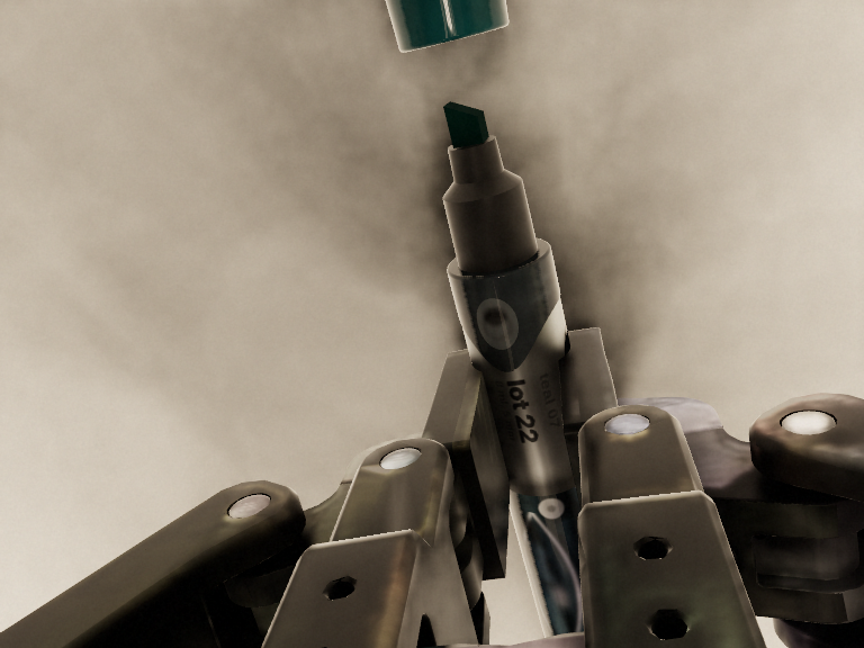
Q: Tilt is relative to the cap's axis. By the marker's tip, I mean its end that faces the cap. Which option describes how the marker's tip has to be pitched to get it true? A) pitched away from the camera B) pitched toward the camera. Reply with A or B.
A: A

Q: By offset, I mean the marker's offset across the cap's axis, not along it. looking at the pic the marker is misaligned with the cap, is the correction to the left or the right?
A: to the right

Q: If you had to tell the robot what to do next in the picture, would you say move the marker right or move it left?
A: I'd say move it right.

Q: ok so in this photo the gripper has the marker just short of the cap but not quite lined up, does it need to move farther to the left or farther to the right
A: farther to the right
